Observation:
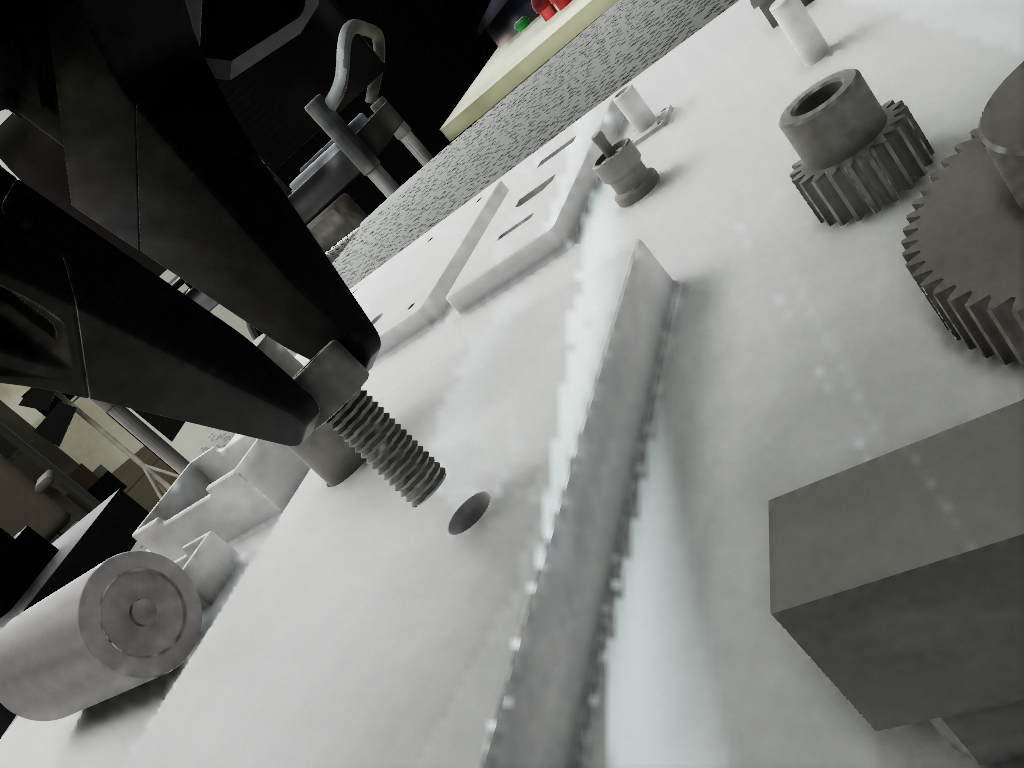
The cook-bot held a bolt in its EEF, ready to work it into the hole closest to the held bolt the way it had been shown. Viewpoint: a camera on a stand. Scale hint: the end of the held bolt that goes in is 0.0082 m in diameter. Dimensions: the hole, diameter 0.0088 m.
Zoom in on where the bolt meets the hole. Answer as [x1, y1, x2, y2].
[250, 370, 530, 650]
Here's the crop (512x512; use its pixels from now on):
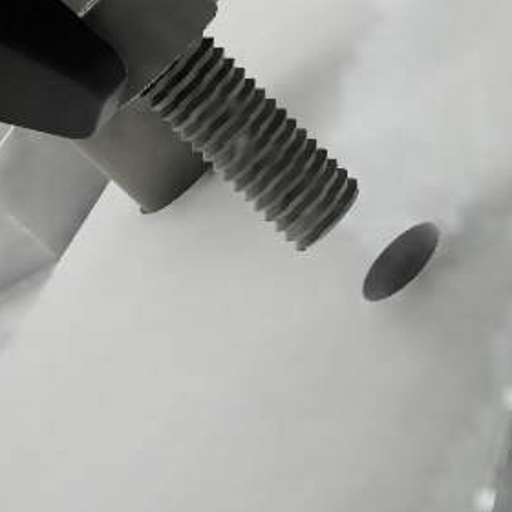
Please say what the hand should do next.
Swing the bolt's back end 8° nearer to the camera, pivoting on its leading end. Move the bolt 1.7 mm toward the top of the picture and 1.4 mm nearer to the camera. Then push it straight in.
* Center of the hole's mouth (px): [400, 260]
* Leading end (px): [329, 218]
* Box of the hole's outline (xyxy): [363, 221, 438, 299]
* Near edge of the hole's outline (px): [415, 274]
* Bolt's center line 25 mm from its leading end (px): [128, 20]
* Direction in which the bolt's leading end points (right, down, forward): [0.68, 0.71, 0.20]
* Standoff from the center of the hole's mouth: 7.2 mm
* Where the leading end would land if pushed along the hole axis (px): [382, 269]
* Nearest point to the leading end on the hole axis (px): [347, 208]
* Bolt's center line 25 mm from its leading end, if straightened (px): [130, 25]
